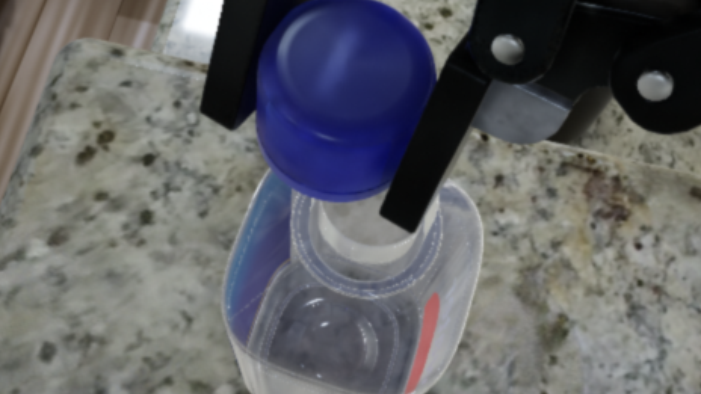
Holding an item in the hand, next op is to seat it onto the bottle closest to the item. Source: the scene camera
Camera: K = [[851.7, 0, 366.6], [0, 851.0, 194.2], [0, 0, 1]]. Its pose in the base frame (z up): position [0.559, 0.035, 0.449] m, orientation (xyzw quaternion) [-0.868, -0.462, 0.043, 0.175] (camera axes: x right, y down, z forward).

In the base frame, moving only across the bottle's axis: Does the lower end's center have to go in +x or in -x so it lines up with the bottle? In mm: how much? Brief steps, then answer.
Move right ≈ 9.7 mm, along [0.71, 0.71, 0.00]
Move away from the camera ≈ -7.6 mm, along [-0.71, 0.71, 0.00]
x: 9.7 × 0.71 + -7.6 × -0.71 = 12.3 mm
Answer: 12.3 mm +x

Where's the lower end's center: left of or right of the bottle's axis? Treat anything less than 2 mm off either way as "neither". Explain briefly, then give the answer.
Lower end at (337, 127), bottle at (375, 193)
Gap along the axis ≈ 10.0 mm
Pushed straight on, it lands at (334, 148)
Its miss has a component of 48.8 px left
Scale that way ≈ 5.05 px/mm
Offset = 48.8 / 5.05 = 9.7 mm
Answer: left

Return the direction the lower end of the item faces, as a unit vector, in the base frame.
[0.02, -0.05, -1.00]

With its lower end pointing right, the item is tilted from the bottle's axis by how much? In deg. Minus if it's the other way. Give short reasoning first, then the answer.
Lower end at (337, 127)
20 mm back along its center line: (348, 73)
If it were straight, that would be at (344, 77)
The difference has a component of 2.9 px right
At about 6.0 px/mm, that's 2.9 / 6.0 = 0.5 mm
Its rear end leans asin(0.5 / 20) = 1° that way, so its lower end points left
Answer: -1

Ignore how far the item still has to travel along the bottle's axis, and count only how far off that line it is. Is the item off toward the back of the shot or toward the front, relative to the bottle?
Toward the back

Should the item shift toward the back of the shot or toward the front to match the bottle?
Toward the front

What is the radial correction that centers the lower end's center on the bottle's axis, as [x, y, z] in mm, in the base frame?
[12.2, 1.4, 0.0]
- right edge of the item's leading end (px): (417, 144)
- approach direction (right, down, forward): [-0.09, 0.34, 0.94]
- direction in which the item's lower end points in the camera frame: [-0.12, 0.38, 0.92]
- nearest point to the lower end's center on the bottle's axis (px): (381, 174)
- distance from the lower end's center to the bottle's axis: 12.3 mm
